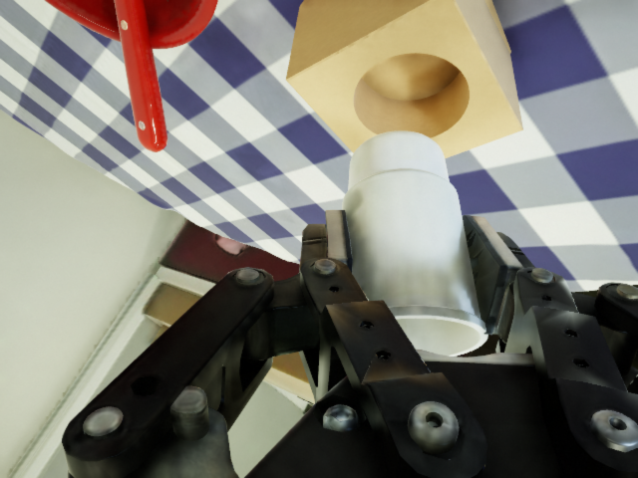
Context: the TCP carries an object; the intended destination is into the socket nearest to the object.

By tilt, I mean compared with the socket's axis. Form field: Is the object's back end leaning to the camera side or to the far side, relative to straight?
The back end leans 5° to the far side.

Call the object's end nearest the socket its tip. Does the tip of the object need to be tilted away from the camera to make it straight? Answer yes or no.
yes

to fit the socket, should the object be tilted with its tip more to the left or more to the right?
right

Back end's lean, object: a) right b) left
a

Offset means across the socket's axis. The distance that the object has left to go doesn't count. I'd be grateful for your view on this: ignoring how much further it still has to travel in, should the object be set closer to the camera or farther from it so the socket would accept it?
farther

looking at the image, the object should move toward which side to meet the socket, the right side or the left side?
the right side
